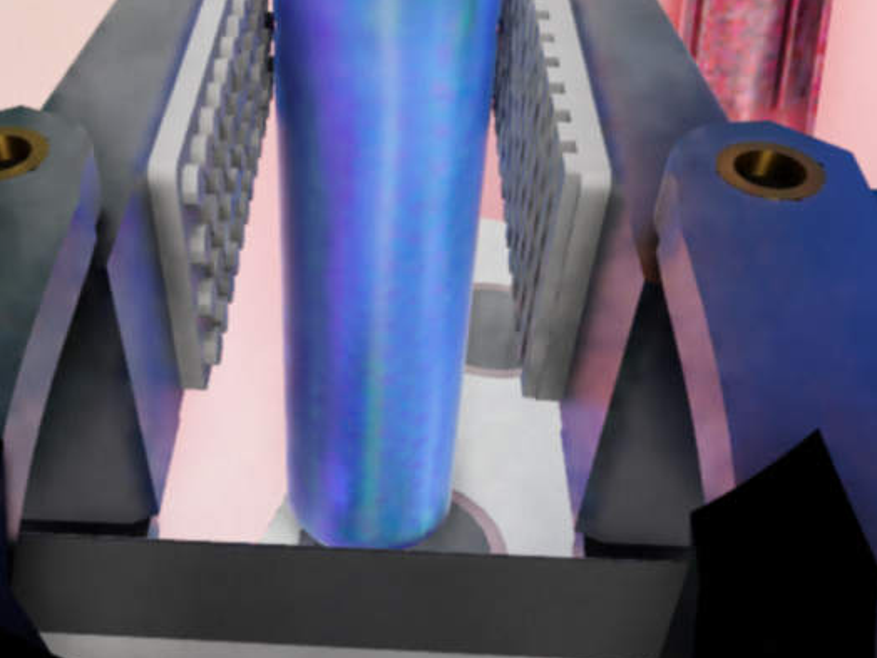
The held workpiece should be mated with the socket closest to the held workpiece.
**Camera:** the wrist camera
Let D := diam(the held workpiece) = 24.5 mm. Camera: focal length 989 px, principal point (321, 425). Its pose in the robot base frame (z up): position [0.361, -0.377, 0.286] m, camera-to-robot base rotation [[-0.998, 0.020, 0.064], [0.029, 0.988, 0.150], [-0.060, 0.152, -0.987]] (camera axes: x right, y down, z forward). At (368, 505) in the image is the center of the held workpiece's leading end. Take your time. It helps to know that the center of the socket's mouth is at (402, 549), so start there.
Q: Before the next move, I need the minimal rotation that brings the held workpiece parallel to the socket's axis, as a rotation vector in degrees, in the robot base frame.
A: [-4, 0, -1]

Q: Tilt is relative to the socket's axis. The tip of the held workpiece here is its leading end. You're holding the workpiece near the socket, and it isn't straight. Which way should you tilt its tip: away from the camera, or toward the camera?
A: away

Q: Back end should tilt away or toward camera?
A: toward

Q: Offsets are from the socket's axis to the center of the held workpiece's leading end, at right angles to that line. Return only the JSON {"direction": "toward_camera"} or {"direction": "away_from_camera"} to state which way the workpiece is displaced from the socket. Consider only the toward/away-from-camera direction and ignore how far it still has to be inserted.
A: {"direction": "away_from_camera"}

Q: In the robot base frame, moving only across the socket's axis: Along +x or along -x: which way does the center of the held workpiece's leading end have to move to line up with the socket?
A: -x

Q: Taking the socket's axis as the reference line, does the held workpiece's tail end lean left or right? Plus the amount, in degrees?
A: left, 0.8 deg

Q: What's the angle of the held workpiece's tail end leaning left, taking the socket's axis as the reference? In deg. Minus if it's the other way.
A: +0.8

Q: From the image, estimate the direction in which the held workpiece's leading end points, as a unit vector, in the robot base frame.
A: [0.05, 0.88, -0.48]

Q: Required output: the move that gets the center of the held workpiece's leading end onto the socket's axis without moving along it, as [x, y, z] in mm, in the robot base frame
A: [-5.1, 3.9, 5.5]

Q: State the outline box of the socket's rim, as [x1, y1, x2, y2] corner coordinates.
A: [313, 486, 491, 621]

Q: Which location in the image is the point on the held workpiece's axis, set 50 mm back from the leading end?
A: (379, 201)

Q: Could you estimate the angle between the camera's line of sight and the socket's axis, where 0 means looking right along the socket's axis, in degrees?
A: 41.7 deg

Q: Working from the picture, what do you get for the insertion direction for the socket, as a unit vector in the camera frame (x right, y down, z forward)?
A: [-0.01, 0.75, 0.66]

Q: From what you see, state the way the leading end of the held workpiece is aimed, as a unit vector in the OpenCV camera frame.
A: [0.00, 0.79, 0.61]

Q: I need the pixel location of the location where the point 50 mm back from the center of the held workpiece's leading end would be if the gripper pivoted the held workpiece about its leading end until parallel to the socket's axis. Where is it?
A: (383, 214)

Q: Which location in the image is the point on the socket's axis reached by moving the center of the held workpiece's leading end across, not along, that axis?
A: (403, 539)

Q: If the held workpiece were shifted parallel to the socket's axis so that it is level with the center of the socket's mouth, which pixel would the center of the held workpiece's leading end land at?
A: (367, 516)
